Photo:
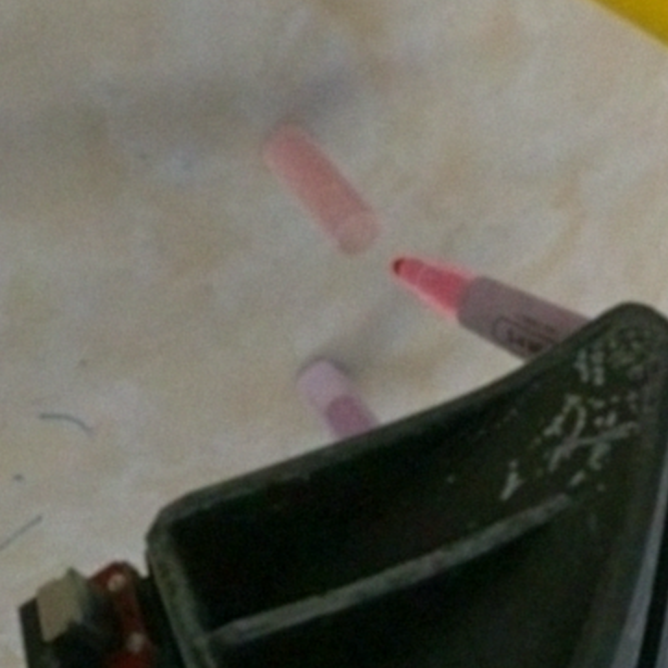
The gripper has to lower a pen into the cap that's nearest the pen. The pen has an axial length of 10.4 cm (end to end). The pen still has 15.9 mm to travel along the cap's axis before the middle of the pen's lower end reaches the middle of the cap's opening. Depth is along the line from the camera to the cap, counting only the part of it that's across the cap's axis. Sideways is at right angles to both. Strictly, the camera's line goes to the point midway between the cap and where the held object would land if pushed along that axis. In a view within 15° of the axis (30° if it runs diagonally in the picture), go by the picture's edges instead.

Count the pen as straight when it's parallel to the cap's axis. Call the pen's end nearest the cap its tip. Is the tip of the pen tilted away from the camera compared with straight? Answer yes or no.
yes
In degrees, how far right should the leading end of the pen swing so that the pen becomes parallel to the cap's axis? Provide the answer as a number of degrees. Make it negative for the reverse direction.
+15.0
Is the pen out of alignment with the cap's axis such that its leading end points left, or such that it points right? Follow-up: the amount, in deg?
left, 15.0 degrees
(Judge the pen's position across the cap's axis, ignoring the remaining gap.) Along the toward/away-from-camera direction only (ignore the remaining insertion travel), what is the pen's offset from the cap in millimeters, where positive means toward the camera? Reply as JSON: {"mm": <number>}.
{"mm": 4}
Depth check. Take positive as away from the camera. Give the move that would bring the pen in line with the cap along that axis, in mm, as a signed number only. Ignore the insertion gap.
+4
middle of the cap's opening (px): [359, 234]
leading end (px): [393, 262]
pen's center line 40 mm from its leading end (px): [529, 328]
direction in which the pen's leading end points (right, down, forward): [-0.63, -0.24, 0.74]
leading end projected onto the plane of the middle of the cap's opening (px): [357, 221]
